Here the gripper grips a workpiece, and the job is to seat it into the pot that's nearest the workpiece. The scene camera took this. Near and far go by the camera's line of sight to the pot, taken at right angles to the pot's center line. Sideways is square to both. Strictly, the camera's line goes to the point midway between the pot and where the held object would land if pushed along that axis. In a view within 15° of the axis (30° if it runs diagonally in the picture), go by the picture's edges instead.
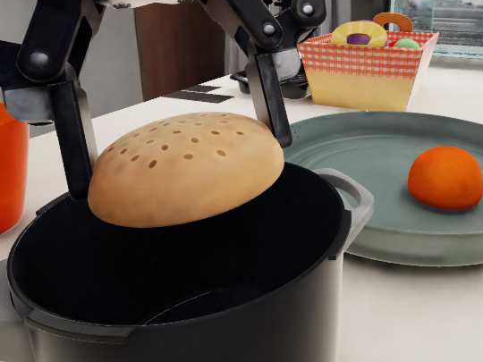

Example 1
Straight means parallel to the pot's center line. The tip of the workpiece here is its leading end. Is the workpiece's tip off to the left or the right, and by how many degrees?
The right, 4.9°
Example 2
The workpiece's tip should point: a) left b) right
a
